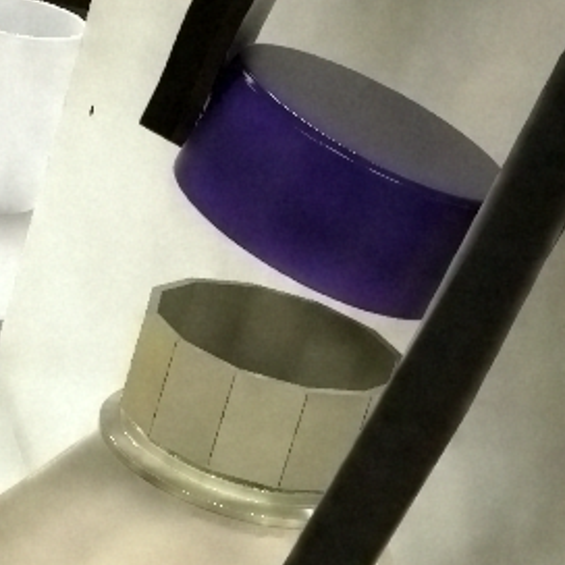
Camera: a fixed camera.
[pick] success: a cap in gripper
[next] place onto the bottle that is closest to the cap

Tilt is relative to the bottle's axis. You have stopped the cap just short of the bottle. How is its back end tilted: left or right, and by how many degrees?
Right, 11°
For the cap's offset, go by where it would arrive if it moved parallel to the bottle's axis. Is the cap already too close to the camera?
Yes
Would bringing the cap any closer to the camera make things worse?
Yes
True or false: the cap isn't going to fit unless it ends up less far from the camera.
False
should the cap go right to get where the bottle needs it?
no
